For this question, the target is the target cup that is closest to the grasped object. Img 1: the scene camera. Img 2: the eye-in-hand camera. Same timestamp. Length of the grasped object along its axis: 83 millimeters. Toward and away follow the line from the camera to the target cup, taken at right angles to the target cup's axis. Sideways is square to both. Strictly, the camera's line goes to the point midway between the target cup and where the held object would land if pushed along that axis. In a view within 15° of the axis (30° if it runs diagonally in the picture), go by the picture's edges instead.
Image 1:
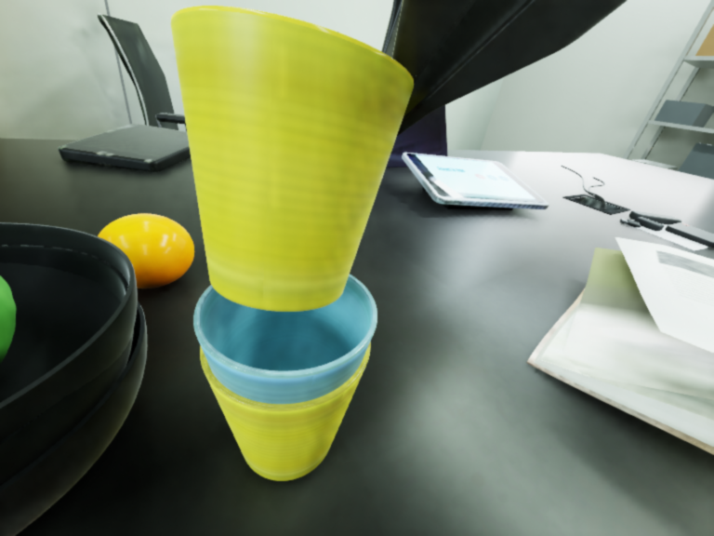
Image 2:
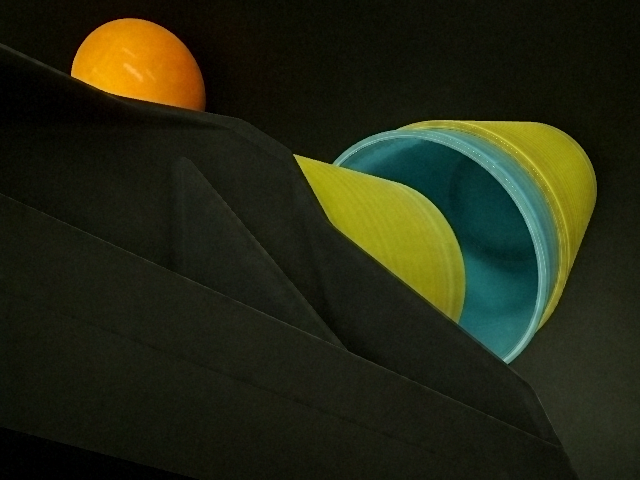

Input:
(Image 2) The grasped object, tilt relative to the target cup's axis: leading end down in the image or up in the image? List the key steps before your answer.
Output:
Leading end at (381, 275)
10 mm back along its center line: (360, 279)
If it were straight, that would be at (362, 287)
The difference has a component of 7.5 px up in the image
At about 3.62 px/mm, that's 7.5 / 3.62 = 2.1 mm
Its back end leans asin(2.1 / 10) = 12° that way, so its leading end points down in the image
Final answer: Down
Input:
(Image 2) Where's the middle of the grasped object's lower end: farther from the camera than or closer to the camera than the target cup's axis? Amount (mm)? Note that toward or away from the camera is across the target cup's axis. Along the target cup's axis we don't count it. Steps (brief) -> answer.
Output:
Image 2: leading end at (381, 275), target cup at (412, 262)
Image 1: leading end at (280, 283), target cup at (291, 303)
Let g be the gap along the axis, d the offset away from image 2's camera, and s the offset downward in image 2
s ≈ -1.9 mm
In image 2 it looks 9.6 mm out along the axis: 0.57 g + 0.82 d + 0.01 s = 9.6
In image 1 it looks 8.8 mm out along the axis: 0.78 g + 0.03 d - 0.63 s = 8.8
Solving: g = 9.6 mm, d = 5.1 mm
Final answer: Farther, 5.1 mm
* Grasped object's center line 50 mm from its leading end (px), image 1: (292, 162)
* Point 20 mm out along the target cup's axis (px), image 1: (292, 265)
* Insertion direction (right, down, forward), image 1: [-0.13, 0.84, 0.52]
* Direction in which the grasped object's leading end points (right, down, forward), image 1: [-0.18, 0.93, 0.32]
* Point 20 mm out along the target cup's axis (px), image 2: (377, 285)
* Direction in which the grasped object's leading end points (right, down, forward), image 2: [0.64, -0.07, 0.76]
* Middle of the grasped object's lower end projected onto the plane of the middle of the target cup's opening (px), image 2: (397, 264)
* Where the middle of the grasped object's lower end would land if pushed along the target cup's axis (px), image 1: (280, 300)
